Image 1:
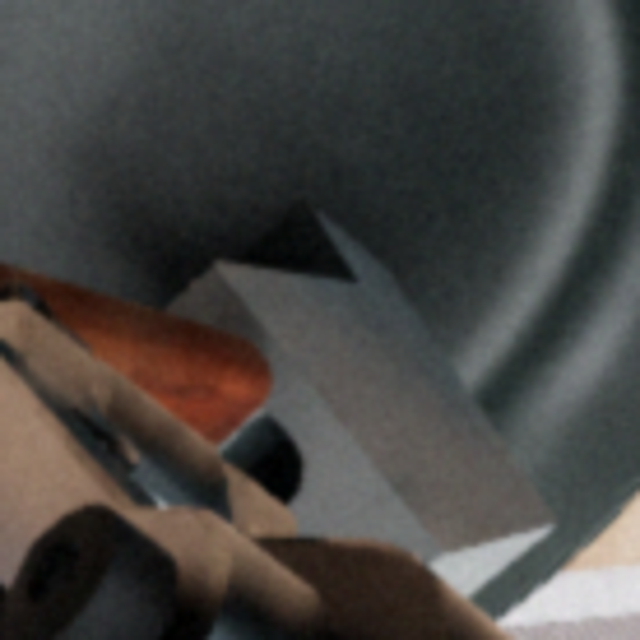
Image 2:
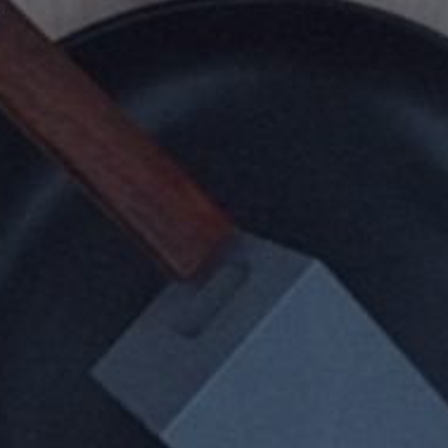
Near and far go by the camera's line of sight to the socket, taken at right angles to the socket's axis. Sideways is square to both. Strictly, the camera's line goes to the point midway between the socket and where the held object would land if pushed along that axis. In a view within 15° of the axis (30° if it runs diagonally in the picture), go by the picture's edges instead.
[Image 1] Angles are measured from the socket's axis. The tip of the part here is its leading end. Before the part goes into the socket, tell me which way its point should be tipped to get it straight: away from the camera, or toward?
Away
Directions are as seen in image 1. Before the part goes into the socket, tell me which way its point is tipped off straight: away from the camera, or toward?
Toward
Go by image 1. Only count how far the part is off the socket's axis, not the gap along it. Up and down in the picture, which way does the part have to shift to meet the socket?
Down
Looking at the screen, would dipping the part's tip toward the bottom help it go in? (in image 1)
No
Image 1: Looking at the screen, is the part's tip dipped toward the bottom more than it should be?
Yes
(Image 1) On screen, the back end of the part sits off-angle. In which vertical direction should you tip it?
Down
